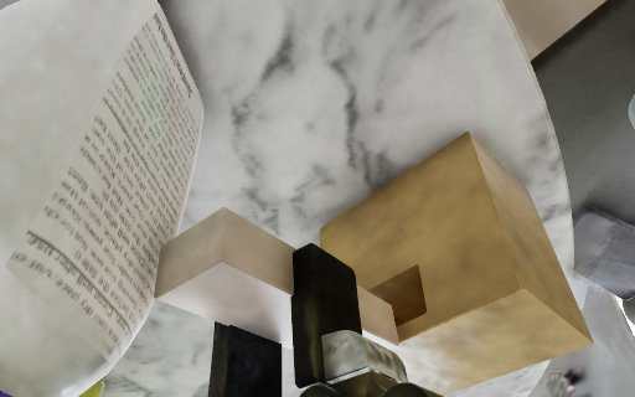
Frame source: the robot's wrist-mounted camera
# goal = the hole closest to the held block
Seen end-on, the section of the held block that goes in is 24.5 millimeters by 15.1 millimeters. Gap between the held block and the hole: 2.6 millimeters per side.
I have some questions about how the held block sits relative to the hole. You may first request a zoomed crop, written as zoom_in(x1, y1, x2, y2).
zoom_in(130, 27, 500, 397)
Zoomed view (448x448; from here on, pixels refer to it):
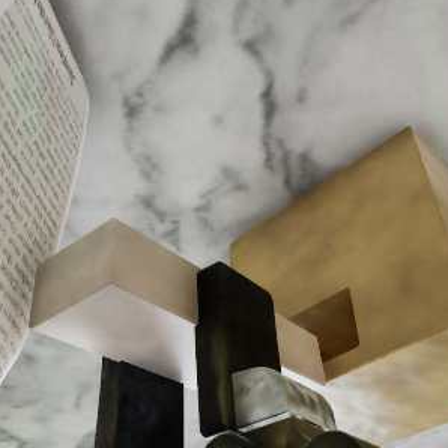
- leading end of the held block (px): (285, 374)
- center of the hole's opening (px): (314, 334)
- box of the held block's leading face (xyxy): [248, 336, 327, 413]
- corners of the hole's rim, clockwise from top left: (275, 325), (349, 286), (360, 346), (279, 383)
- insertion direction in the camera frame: [0.71, 0.49, 0.50]
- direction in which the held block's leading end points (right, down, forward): [0.62, 0.45, 0.64]
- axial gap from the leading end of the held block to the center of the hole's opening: 8 mm
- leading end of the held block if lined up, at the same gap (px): (297, 325)
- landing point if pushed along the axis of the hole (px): (303, 383)
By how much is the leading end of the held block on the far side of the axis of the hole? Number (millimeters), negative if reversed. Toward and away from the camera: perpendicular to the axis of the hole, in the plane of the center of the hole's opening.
-5
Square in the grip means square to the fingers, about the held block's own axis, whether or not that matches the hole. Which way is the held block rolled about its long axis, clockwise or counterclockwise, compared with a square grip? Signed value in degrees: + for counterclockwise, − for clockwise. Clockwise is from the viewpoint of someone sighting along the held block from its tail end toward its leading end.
1
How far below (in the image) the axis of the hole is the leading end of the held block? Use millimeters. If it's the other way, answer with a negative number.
14
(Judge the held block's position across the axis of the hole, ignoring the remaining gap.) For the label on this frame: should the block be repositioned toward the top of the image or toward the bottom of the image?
Top
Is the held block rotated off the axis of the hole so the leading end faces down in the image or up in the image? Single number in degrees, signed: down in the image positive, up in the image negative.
-1
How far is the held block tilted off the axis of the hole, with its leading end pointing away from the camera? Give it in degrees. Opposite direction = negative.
10
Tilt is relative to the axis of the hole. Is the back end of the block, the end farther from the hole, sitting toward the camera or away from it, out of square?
Toward the camera
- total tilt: 10 degrees
